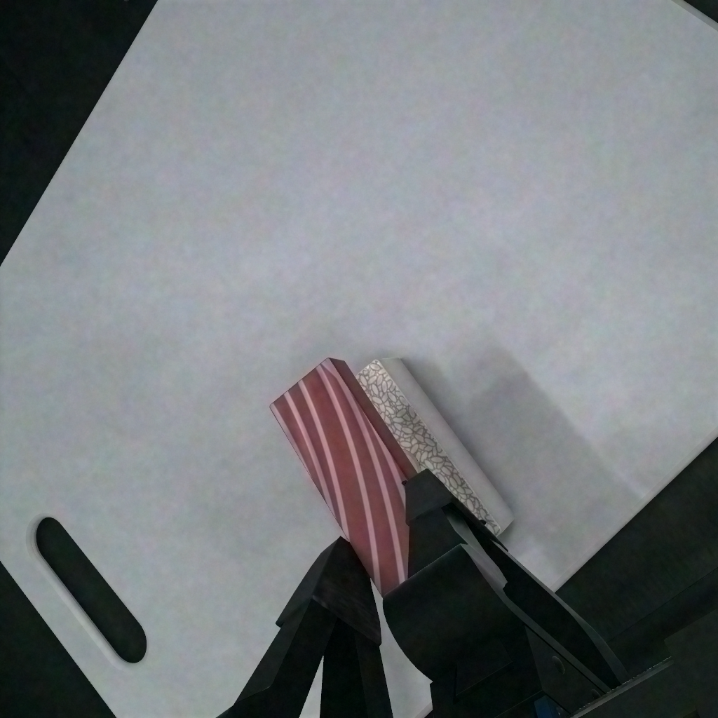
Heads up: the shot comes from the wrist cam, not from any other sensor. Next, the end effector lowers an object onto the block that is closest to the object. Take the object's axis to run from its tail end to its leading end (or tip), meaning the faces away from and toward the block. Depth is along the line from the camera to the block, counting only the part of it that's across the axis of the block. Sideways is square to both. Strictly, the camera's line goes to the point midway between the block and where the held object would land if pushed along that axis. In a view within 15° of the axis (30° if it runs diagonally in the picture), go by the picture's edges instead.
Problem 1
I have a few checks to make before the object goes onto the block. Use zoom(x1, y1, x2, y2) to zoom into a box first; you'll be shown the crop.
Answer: zoom(170, 300, 530, 660)
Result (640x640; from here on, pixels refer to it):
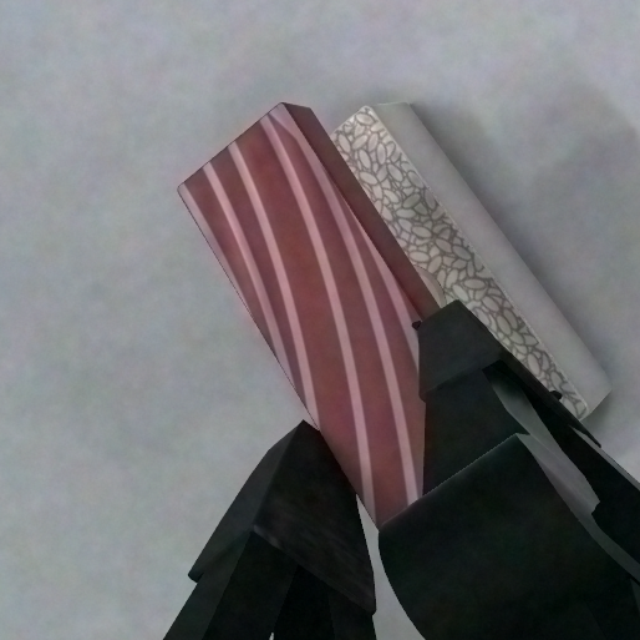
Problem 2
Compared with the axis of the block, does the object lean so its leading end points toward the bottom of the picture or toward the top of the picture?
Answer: Down
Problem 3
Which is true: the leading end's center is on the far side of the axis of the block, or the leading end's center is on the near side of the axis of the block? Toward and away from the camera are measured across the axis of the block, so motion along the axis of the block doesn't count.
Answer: Near side
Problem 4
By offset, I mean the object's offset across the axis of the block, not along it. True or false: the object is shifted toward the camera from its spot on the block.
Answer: True
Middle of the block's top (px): (404, 306)
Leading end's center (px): (374, 335)
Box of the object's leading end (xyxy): [204, 101, 573, 593]
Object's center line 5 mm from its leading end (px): (360, 337)
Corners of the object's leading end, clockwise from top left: (204, 190), (307, 101), (573, 506), (447, 593)
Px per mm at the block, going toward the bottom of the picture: 5.3
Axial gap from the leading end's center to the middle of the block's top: 39 mm
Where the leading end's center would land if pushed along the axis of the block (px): (452, 294)
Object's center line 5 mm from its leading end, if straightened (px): (362, 342)
